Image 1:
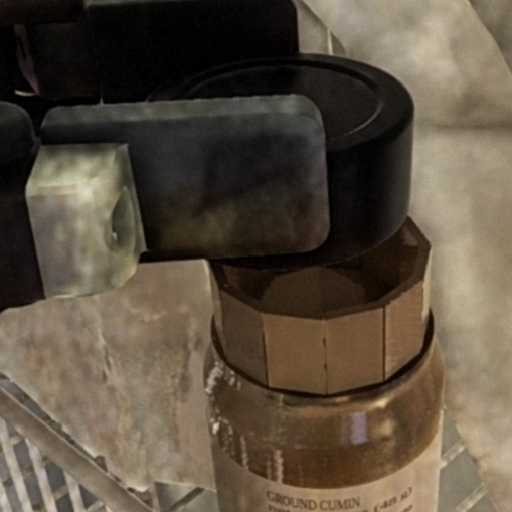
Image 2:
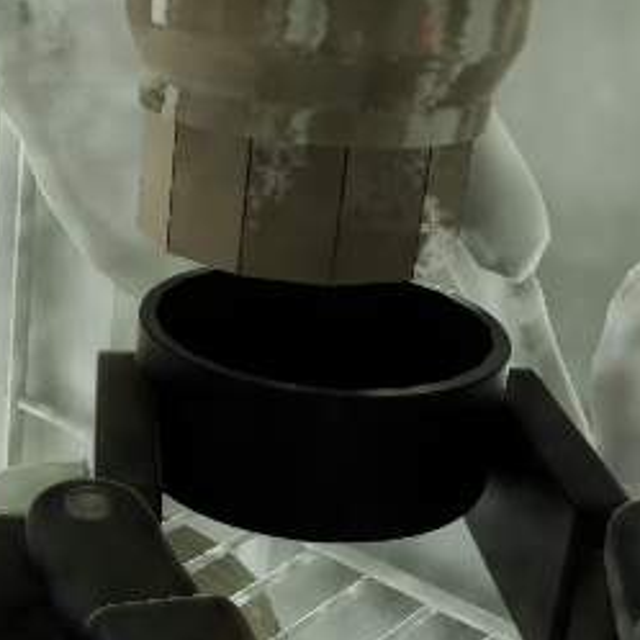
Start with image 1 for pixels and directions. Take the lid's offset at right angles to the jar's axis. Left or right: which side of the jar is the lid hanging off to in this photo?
left
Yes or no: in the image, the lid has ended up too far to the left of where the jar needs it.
Yes
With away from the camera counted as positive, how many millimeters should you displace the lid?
-3 mm
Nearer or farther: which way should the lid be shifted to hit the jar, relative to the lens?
Nearer
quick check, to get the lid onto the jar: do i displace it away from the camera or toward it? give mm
toward the camera, 3 mm
